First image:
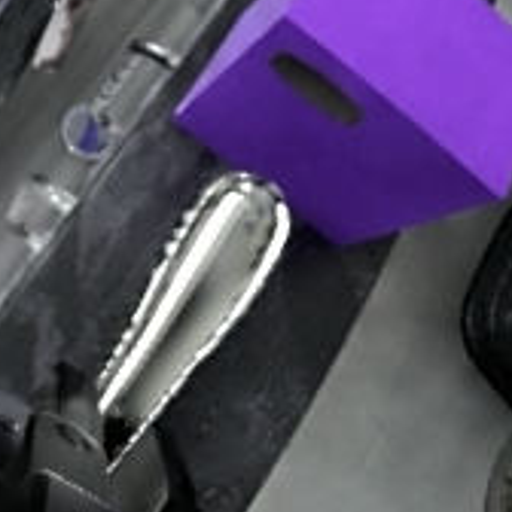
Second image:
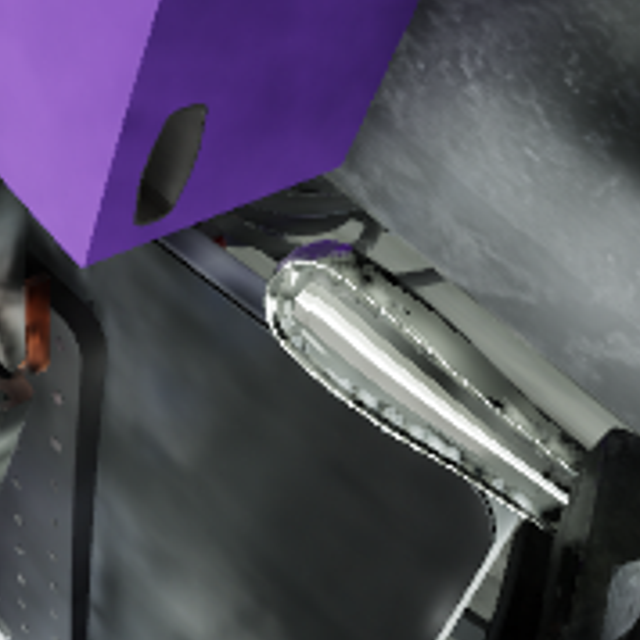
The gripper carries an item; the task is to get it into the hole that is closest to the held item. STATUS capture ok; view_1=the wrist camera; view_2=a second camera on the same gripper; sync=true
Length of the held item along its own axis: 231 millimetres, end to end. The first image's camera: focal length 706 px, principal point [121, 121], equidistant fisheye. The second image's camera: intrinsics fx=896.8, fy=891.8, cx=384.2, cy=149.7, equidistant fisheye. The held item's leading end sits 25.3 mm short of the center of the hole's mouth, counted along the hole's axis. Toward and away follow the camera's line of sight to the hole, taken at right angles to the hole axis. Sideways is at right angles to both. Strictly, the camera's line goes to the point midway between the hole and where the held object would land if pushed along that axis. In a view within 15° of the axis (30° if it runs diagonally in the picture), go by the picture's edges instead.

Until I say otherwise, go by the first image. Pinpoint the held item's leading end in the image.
[264, 182]

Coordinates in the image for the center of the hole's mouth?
[316, 89]

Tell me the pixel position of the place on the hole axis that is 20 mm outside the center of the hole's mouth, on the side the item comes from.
[275, 161]

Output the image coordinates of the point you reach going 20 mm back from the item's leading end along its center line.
[211, 266]

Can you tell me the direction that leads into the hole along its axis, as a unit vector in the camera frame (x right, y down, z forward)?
[0.54, -0.74, 0.39]

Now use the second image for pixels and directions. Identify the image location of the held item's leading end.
[279, 268]

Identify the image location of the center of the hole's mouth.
[169, 167]

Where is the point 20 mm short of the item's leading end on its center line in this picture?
[386, 354]

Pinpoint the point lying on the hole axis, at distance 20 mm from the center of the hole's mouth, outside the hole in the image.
[255, 246]

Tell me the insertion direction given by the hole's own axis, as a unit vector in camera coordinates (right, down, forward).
[-0.73, -0.58, 0.36]

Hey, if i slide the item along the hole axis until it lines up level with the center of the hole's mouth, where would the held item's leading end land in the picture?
[168, 166]

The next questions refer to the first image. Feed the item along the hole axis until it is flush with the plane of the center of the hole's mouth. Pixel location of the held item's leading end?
[318, 89]

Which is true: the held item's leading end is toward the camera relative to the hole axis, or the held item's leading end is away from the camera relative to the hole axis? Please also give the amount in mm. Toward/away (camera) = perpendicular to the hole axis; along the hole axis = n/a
0 mm

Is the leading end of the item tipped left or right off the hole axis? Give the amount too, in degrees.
right, 2°

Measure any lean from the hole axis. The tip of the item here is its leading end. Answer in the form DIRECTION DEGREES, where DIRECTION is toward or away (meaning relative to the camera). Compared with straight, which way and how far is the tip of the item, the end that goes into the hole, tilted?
toward 4

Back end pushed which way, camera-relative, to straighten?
Toward the camera.
